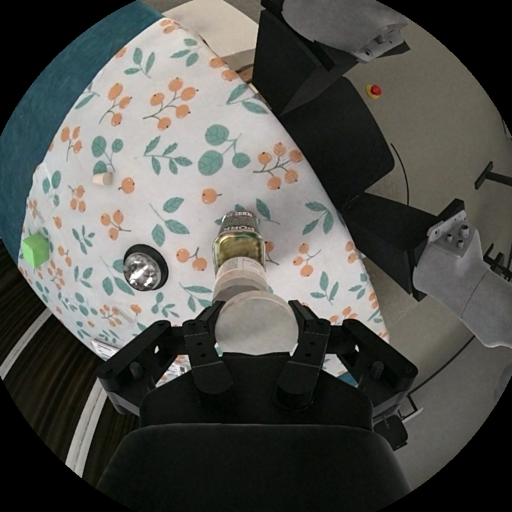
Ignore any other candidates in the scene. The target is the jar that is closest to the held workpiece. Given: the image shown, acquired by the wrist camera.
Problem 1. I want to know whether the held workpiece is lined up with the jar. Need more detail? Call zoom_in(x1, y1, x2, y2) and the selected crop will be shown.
zoom_in(180, 220, 330, 370)
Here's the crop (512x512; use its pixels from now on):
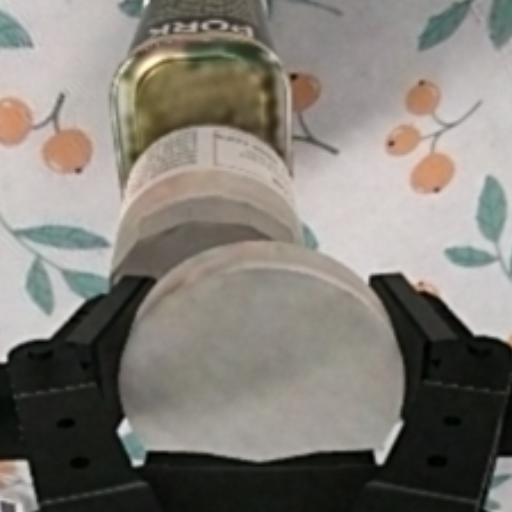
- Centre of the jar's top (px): [210, 307]
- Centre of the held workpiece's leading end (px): [262, 364]
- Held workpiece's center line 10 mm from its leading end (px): [261, 390]
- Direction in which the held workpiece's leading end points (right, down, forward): [0.01, -0.17, 0.99]
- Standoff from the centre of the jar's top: 22 mm
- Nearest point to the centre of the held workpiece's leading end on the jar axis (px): [211, 374]
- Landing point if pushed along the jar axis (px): [255, 297]
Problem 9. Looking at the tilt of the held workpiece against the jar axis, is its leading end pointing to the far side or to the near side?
Far side
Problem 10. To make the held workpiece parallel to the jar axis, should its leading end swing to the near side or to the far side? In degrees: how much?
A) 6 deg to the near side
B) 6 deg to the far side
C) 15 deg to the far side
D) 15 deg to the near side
D
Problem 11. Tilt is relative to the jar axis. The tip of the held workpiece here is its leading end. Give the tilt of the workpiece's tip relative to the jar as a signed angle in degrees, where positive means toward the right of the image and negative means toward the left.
+4°
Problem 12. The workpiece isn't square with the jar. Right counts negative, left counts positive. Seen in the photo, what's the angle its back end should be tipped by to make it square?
-4°
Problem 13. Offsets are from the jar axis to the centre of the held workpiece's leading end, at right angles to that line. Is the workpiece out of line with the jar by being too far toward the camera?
Yes
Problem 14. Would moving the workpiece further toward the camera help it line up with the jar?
No
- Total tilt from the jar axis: 16 deg
